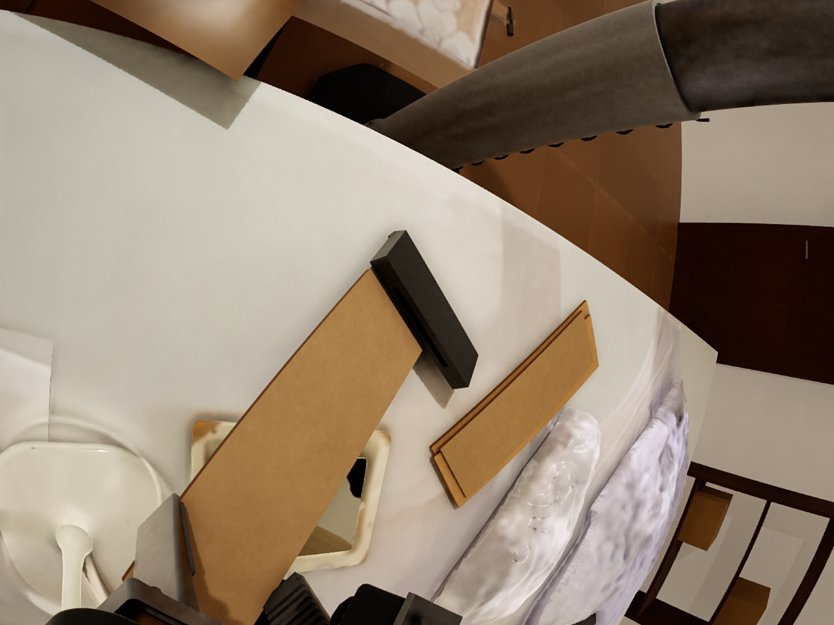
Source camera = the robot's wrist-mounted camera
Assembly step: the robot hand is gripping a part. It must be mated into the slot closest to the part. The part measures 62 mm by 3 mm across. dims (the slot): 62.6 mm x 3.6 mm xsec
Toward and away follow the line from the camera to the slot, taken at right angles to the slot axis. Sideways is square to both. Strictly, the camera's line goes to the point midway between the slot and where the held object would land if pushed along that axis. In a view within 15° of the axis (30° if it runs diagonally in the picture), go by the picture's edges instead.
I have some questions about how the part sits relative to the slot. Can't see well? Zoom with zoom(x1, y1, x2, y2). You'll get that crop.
zoom(140, 105, 660, 625)
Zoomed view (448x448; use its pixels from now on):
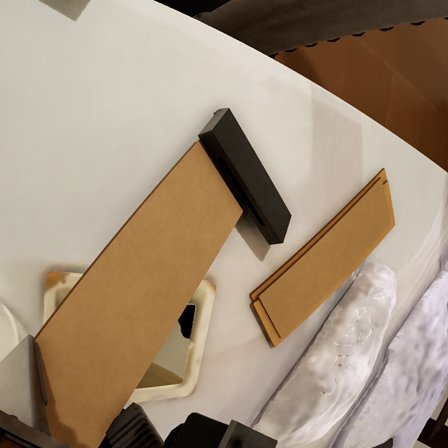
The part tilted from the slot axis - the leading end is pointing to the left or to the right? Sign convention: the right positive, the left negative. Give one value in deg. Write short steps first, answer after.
Leading end at [220, 178]
50 mm back along its center line: [182, 231]
If it were straight, that would be at [189, 231]
The difference has a component of 6.3 px to the left
At about 1.72 px/mm, that's 6.3 / 1.72 = 3.7 mm
Its tail end leans asin(3.7 / 50) = 4° that way, so its leading end points to the right
Answer: 4
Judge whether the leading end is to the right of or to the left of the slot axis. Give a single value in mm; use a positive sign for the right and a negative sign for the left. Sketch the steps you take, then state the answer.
Leading end at [220, 178], slot at [242, 193]
Gap along the axis ≈ 0.7 mm
Pushed straight in, it lands at [220, 177]
Its miss has a component of 27.1 px to the left
Scale that way ≈ 1.47 px/mm
Offset = 27.1 / 1.47 = 18.4 mm
Answer: -18.4
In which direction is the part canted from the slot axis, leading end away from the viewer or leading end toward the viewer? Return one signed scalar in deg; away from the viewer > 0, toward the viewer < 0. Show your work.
Leading end at [220, 178]
50 mm back along its center line: [182, 231]
If it were straight, that would be at [189, 231]
The difference has a component of 4.3 px away from the viewer
At about 0.97 px/mm, that's 4.3 / 0.97 = 4.4 mm
Its tail end leans asin(4.4 / 50) = 5° that way, so its leading end points toward the viewer
Answer: -5
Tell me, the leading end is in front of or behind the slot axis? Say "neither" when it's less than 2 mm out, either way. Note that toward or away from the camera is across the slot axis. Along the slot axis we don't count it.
In front
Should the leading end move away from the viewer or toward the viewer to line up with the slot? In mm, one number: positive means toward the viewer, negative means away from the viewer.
-3.7
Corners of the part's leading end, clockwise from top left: [195, 141], [198, 140], [243, 211], [240, 211]
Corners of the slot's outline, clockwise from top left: [217, 158], [221, 157], [265, 225], [261, 226]
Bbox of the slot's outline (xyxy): [217, 157, 265, 226]
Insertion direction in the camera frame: [0.32, -0.61, 0.72]
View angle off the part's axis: 51 degrees
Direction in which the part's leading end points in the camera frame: [0.42, -0.63, 0.66]
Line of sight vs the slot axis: 46 degrees
